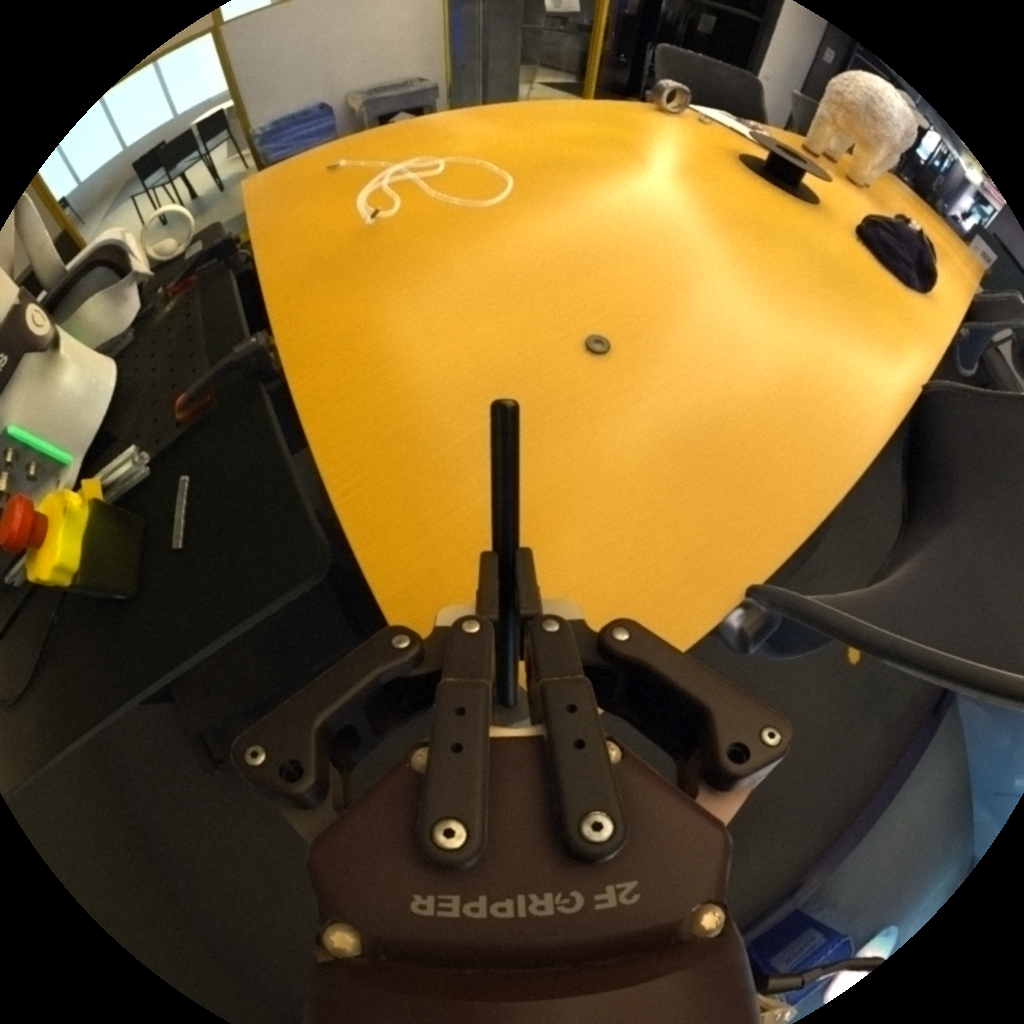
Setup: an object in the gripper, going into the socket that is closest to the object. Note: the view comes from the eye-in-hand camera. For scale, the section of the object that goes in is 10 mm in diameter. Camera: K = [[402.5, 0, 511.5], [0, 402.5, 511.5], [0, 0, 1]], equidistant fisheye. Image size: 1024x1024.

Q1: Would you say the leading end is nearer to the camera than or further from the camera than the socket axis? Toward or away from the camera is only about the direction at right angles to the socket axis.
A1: Nearer

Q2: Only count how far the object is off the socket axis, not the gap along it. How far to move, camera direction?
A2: 3.2 mm away from the camera.
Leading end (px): [507, 702]
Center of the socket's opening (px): [506, 700]
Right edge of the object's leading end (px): [517, 702]
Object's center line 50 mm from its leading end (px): [506, 600]
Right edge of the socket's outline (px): [518, 699]
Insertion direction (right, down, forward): [0.00, 0.97, 0.23]
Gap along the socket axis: 1.4 mm
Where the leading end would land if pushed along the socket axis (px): [507, 704]
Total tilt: 0°
